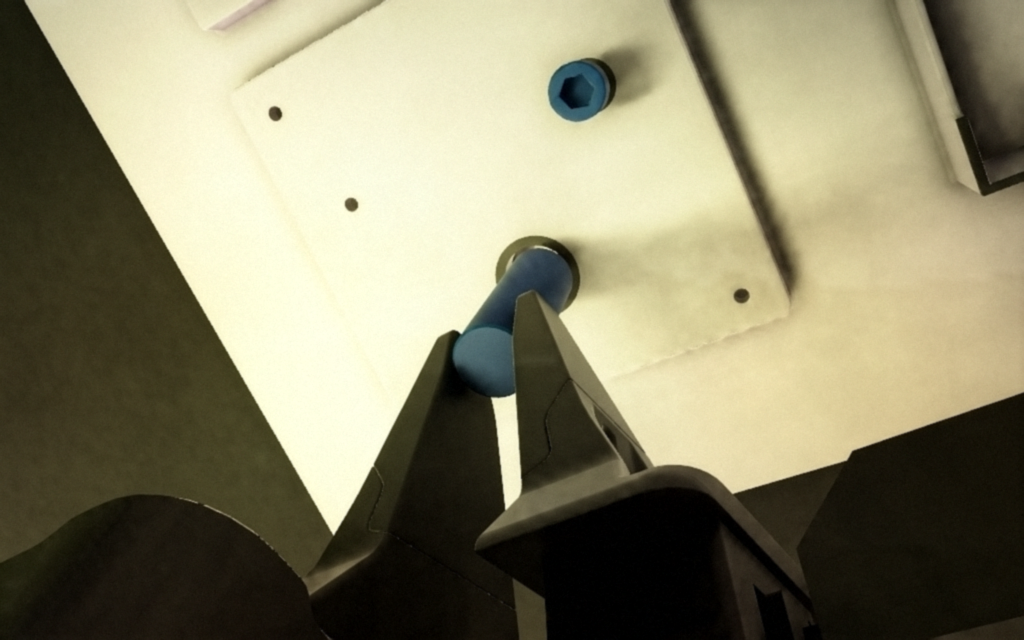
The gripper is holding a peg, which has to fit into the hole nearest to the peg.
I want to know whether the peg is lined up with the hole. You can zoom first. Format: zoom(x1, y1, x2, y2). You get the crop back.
zoom(460, 190, 650, 380)
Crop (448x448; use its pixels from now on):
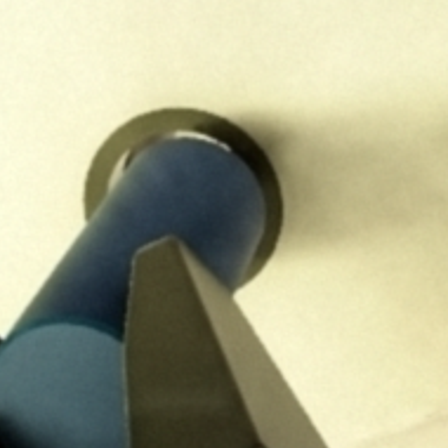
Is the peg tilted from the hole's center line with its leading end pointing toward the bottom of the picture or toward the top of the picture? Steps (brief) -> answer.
Leading end at (191, 208)
30 mm back along its center line: (126, 317)
If it were straight, that would be at (130, 298)
The difference has a component of 20.3 px toward the bottom of the picture
At about 10.24 px/mm, that's 20.3 / 10.24 = 2.0 mm
Its rear end leans asin(2.0 / 30) = 4° that way, so its leading end points toward the top of the picture
Answer: up
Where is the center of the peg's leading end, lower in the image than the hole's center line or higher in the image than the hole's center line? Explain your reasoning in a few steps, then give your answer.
Leading end at (191, 208), hole at (182, 207)
Gap along the axis ≈ 6.2 mm
Pushed straight in, it lands at (201, 192)
Its miss has a component of 16.0 px toward the top of the picture
Scale that way ≈ 8.79 px/mm
Offset = 16.0 / 8.79 = 1.8 mm
Answer: higher
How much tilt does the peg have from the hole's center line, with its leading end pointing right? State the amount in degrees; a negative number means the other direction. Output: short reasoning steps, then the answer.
Leading end at (191, 208)
30 mm back along its center line: (126, 317)
If it were straight, that would be at (130, 298)
The difference has a component of 4.6 px left
At about 10.63 px/mm, that's 4.6 / 10.63 = 0.4 mm
Its rear end leans asin(0.4 / 30) = 1° that way, so its leading end points right
Answer: 1
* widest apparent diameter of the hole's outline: 156 px
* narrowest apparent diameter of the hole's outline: 147 px
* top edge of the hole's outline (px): (182, 130)
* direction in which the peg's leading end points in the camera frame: [0.23, -0.38, 0.89]
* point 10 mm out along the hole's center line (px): (163, 233)
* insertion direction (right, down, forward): [0.22, -0.32, 0.92]
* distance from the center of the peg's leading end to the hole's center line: 2.8 mm
